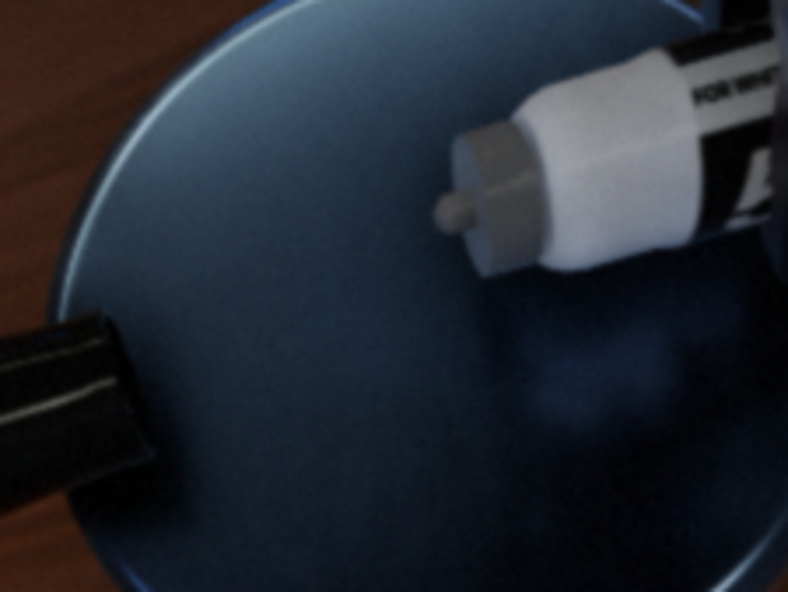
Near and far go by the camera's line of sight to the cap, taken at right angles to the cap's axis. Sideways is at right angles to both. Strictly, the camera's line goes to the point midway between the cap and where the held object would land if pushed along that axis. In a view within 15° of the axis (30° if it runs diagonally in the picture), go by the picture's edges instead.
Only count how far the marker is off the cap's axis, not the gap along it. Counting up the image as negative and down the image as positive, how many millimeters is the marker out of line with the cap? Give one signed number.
-5.5 mm
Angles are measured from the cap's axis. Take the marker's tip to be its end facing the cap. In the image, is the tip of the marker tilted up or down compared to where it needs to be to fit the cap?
up
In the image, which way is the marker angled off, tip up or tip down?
Tip up
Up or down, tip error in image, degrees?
Up 2°
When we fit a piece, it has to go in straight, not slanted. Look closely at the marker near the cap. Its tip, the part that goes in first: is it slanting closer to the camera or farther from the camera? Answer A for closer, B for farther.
A
